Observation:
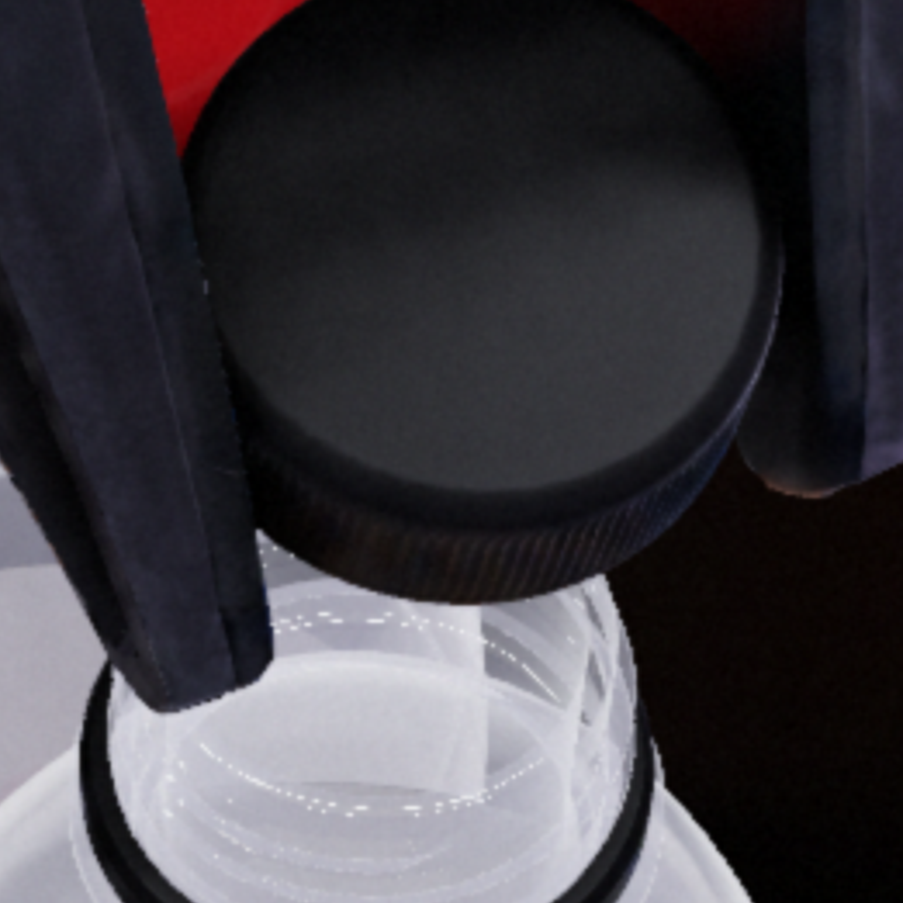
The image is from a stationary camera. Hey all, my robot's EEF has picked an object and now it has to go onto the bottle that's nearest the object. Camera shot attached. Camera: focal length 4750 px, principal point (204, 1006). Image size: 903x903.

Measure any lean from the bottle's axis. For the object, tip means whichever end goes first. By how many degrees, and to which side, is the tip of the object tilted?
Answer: 5° to the left
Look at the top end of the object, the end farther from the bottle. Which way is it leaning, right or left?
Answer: Right
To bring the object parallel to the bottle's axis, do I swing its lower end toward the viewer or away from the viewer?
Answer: toward
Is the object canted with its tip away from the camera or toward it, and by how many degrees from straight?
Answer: Tip away from the camera, 19°
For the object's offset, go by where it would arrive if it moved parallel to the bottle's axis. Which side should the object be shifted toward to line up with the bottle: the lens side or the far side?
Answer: the lens side
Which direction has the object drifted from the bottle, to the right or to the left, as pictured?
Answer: It has drifted to the right.
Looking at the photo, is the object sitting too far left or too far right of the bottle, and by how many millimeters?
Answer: Too far right, 2.6 mm
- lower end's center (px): (453, 321)
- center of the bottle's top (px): (378, 623)
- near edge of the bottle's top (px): (362, 820)
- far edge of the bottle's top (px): (393, 437)
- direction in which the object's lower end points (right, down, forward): [-0.06, 0.24, 0.97]
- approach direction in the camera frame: [-0.01, 0.55, 0.84]
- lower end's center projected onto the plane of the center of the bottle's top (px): (439, 492)
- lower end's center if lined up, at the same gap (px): (389, 455)
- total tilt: 20 deg
